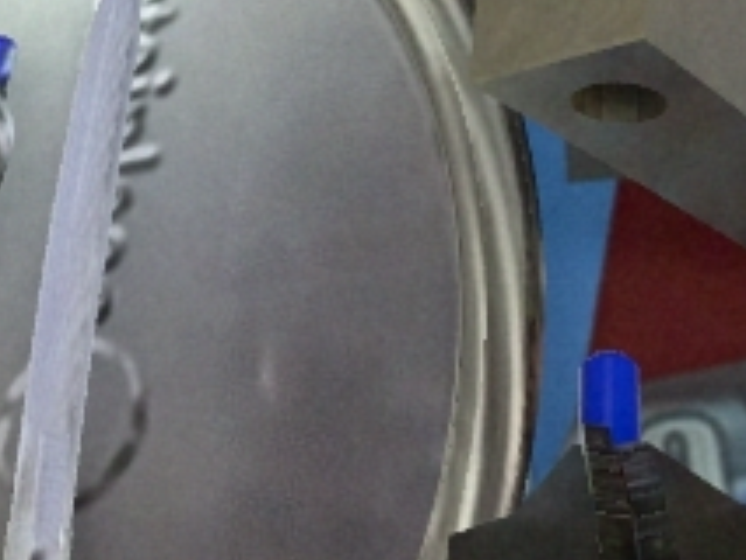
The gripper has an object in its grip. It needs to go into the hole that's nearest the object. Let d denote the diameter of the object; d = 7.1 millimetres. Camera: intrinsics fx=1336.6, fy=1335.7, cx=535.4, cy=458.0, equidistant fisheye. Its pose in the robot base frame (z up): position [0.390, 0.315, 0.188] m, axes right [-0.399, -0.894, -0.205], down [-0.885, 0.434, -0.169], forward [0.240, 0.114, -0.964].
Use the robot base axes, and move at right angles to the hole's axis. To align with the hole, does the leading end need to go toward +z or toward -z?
+z
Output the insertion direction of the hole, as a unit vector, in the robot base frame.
[0.89, -0.46, 0.00]
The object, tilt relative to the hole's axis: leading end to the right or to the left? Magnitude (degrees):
Left, 3.5°
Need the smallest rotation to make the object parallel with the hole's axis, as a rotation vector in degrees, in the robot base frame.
[-4, -8, -5]
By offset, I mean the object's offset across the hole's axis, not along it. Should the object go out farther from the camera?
No
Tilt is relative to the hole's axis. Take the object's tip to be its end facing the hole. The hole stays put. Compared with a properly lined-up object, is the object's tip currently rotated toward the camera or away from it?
The tip is rotated 9.9° away from the camera.
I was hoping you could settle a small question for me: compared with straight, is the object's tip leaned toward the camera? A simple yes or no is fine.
No
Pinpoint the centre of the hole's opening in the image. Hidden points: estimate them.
(619, 103)
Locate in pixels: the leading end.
(608, 357)
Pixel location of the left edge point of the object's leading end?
(579, 358)
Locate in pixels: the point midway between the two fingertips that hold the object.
(608, 461)
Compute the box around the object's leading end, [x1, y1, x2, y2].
[579, 346, 637, 369]
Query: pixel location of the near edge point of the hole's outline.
(620, 82)
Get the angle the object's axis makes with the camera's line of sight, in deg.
66.5°
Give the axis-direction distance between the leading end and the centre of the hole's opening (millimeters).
27.7 mm
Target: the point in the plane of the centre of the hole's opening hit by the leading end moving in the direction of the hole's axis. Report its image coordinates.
(620, 111)
